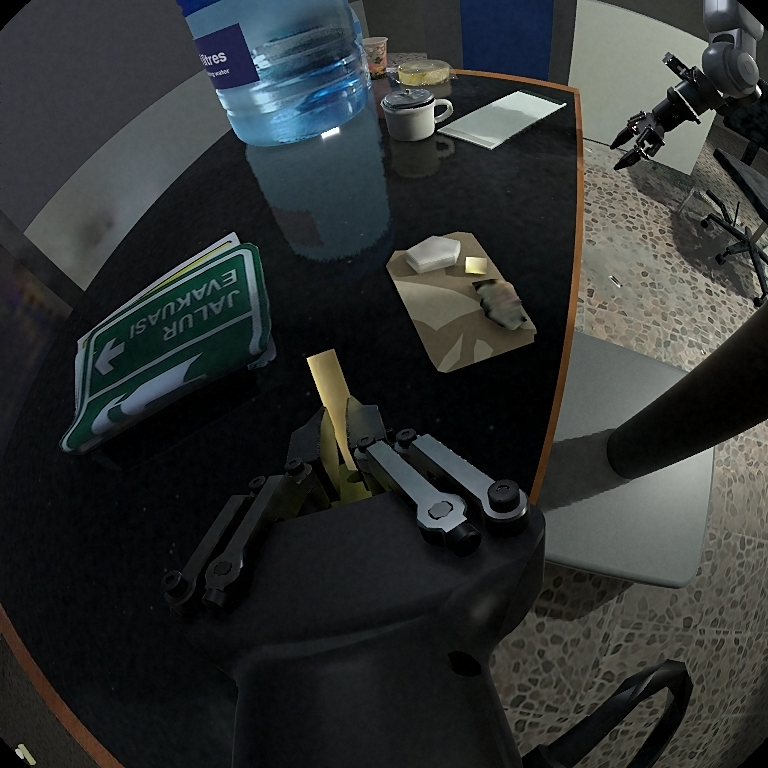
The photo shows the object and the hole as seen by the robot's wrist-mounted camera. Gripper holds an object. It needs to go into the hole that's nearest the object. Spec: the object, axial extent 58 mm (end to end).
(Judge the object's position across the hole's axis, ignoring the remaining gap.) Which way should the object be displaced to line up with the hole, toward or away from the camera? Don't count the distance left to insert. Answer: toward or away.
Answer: away

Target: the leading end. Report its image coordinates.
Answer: (360, 464)

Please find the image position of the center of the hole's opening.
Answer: (364, 474)

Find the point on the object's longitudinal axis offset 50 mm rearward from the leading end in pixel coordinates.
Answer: (325, 369)

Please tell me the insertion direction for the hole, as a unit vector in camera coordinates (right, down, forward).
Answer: [0.33, 0.94, 0.11]

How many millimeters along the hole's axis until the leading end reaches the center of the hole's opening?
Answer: 6.8 mm

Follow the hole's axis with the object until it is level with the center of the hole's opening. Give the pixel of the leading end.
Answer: (365, 476)

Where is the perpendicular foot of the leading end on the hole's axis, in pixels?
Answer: (360, 462)
